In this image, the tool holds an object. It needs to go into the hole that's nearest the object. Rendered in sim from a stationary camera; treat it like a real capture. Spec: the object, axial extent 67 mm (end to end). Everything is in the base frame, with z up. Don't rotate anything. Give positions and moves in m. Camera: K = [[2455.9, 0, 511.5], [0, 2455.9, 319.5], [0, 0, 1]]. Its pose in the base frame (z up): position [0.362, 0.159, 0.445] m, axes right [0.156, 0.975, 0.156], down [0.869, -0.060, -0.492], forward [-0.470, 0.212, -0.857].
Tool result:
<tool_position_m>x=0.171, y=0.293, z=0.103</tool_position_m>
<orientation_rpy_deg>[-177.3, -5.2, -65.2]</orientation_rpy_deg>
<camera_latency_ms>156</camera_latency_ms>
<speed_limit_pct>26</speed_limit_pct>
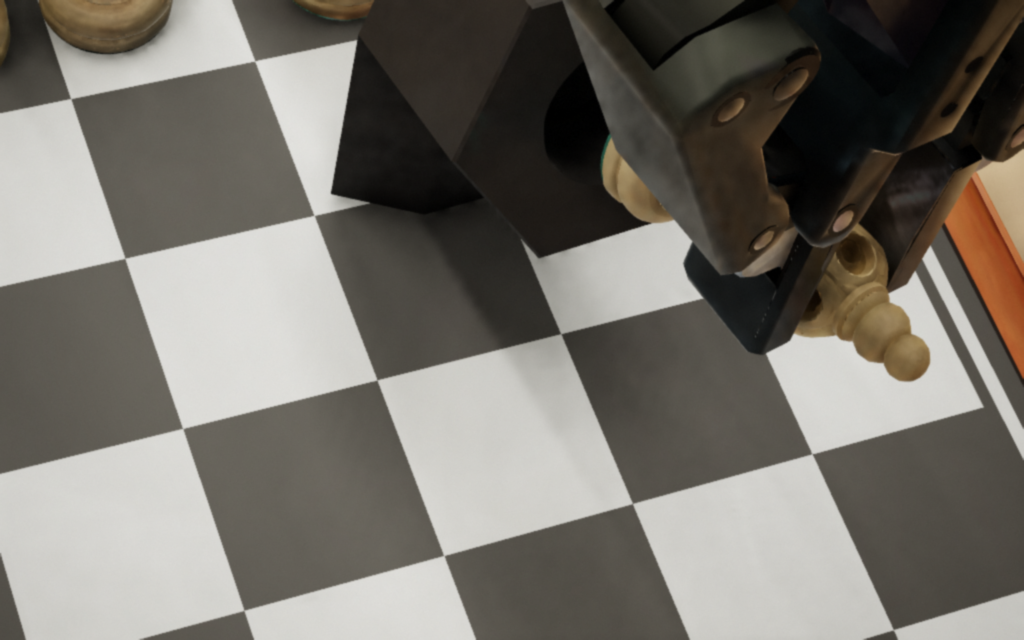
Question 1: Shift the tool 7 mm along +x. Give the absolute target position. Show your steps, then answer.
Now at x=0.171, y=0.293, z=0.103
Move by x=0.007, y=0.000, z=0.000
x: 0.171 + 0.007 = 0.178
y: 0.293 + 0.000 = 0.293
z: 0.103 + 0.000 = 0.103
Final answer: x=0.178, y=0.293, z=0.103
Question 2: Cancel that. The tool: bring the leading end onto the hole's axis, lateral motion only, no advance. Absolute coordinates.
x=0.172, y=0.290, z=0.102
